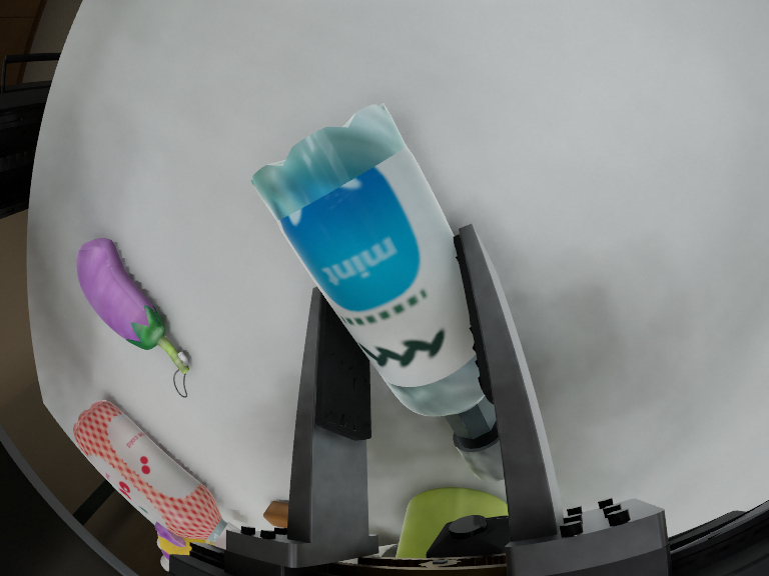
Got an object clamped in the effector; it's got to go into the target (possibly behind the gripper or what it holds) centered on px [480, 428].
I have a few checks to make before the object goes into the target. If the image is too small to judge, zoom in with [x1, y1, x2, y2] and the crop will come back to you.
[350, 250, 590, 490]
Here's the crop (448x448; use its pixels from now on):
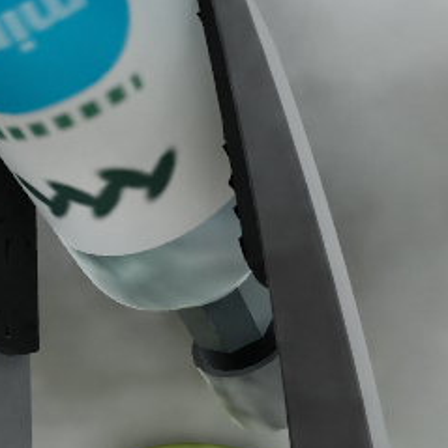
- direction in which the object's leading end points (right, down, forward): [0.47, 0.80, 0.38]
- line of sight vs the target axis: 48°
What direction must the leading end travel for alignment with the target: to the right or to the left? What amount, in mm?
right, 0.2 mm
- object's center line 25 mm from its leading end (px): (190, 240)
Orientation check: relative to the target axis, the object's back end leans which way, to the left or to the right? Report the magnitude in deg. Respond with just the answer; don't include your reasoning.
0°
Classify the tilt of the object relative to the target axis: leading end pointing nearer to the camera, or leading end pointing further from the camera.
further
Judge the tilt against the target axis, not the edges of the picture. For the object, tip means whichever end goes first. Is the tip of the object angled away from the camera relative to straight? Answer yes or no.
yes
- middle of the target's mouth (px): (243, 333)
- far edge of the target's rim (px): (228, 307)
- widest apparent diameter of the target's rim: 98 px
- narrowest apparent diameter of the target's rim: 63 px
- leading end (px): (232, 315)
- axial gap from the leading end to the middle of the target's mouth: 4.6 mm
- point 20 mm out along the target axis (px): (207, 269)
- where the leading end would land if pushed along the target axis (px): (240, 329)
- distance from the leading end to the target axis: 1.6 mm
